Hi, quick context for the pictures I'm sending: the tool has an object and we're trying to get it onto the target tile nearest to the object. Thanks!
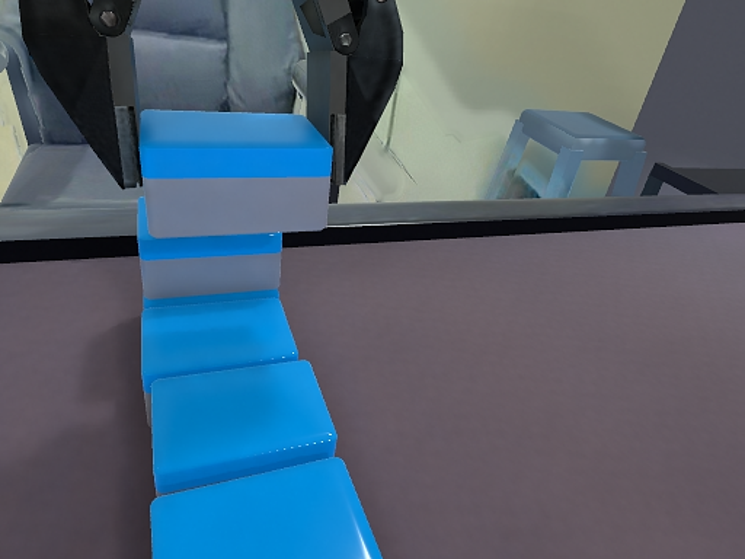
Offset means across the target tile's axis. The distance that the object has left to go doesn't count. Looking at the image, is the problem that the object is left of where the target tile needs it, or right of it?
It's right of it.
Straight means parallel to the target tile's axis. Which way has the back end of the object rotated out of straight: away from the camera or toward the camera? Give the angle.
Away from the camera, 2°
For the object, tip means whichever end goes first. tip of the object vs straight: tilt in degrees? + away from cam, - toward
-2°
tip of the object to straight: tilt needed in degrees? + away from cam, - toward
+2°
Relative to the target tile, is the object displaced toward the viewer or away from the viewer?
Away from the viewer
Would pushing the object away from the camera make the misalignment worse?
Yes
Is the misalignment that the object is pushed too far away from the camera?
Yes
